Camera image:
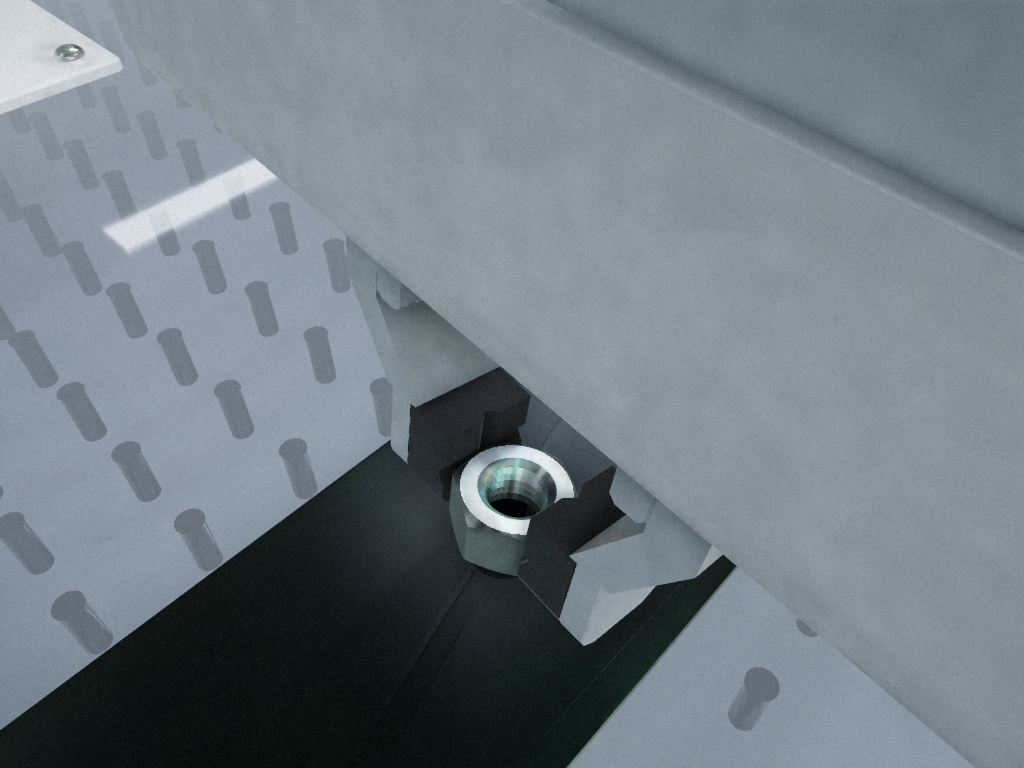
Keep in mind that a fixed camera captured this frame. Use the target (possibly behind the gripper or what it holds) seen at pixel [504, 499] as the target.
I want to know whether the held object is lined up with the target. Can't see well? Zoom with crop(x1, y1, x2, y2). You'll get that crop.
crop(400, 460, 570, 630)
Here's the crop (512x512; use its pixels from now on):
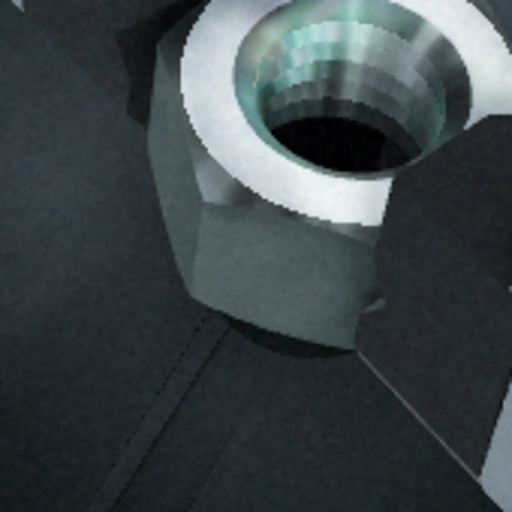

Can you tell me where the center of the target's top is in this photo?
(316, 119)

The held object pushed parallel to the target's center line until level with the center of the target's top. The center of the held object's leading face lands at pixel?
(329, 226)

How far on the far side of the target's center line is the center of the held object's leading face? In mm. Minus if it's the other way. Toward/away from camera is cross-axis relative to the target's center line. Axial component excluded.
-7.2

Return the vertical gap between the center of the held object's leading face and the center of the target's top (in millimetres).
2.7 mm

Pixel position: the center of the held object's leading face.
(329, 200)

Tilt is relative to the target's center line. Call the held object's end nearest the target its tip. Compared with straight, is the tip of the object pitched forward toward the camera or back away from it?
The tip is pitched forward toward the camera.

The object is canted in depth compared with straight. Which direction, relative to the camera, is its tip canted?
Toward the camera

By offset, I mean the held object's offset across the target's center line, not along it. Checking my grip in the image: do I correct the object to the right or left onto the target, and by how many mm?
Left, 0.8 mm

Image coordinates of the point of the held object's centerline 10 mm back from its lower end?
(352, 85)

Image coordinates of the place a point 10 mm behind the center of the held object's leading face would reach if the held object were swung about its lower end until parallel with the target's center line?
(331, 97)

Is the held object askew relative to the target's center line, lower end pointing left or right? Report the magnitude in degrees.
left, 6°

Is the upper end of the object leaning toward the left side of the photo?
No

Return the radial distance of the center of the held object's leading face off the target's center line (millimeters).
7.2 mm
